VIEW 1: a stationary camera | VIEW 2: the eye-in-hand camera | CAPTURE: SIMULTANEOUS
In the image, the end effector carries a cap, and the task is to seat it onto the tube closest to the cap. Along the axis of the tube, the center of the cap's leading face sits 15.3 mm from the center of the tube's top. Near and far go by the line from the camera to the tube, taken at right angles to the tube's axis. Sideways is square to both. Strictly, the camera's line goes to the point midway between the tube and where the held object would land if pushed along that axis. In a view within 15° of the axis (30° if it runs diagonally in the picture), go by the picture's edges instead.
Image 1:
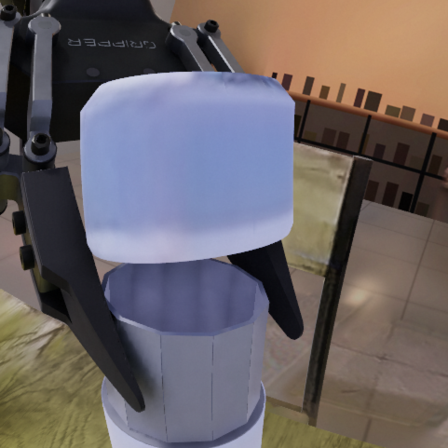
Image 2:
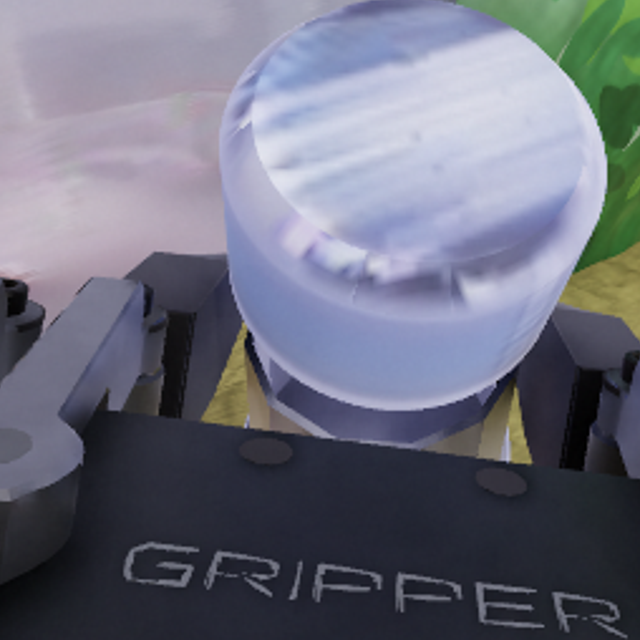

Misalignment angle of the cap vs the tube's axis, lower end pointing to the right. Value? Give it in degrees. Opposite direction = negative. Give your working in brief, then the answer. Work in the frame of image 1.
Lower end at (190, 234)
30 mm back along its center line: (187, 106)
If it were straight, that would be at (209, 107)
The difference has a component of 22.3 px to the left
At about 4.18 px/mm, that's 22.3 / 4.18 = 5.3 mm
Its upper end leans asin(5.3 / 30) = 10° that way, so its lower end points to the right
Answer: 10

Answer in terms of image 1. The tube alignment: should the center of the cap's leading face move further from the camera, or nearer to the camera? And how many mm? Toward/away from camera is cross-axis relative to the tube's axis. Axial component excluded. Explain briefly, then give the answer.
Image 1: lower end at (190, 234), tube at (184, 288)
Image 2: lower end at (395, 251), tube at (385, 325)
Let g be the gap along the axis, d the offset away from image 1's camera, and s the offset to the right in image 1
s ≈ 0.6 mm
In image 1 it looks 12.7 mm out along the axis: 0.89 g + 0.45 d = 12.7
In image 2 it looks 11.2 mm out along the axis: 0.63 g - 0.64 d + 0.44 s = 11.2
Solving: g = 15.3 mm, d = -2.0 mm
Answer: 2.0 mm further

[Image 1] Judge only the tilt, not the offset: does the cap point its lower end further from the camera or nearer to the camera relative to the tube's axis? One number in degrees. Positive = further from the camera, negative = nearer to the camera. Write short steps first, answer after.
If it were straight, the cap would be seen about 70° from end-on
It's seen about 79° from end-on
Its upper end leans 79 - 70 = 9° further from the camera, so its lower end points nearer to the camera
Answer: -9
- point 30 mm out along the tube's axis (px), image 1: (195, 171)
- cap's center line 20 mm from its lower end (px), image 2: (409, 180)
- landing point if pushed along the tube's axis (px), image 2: (390, 315)
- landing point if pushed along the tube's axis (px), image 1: (186, 292)

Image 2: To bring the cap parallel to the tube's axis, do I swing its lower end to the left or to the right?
right
